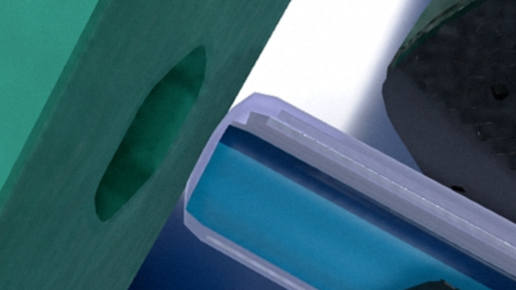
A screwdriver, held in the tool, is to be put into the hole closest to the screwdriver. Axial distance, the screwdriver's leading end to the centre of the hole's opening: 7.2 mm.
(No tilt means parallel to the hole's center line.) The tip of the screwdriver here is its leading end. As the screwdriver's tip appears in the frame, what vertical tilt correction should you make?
Tip tilted up
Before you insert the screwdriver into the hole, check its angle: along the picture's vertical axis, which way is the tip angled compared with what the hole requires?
Down
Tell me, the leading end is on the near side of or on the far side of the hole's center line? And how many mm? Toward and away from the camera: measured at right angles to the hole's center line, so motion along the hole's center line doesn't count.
far side, 3.8 mm
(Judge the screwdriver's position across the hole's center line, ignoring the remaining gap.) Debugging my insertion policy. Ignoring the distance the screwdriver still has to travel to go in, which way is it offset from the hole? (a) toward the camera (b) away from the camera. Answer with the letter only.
b
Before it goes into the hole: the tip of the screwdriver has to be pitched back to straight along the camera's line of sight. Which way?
Away from the lens
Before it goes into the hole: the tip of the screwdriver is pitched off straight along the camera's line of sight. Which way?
Toward the lens
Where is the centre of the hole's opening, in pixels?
[152, 135]
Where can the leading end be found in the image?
[207, 152]
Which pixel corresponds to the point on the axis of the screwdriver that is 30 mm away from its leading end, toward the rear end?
[397, 256]
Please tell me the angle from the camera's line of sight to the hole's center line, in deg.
77°
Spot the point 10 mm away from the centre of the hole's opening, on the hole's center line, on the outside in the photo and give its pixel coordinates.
[212, 172]
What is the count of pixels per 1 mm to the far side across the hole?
1.6
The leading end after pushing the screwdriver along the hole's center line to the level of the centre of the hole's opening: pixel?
[164, 126]
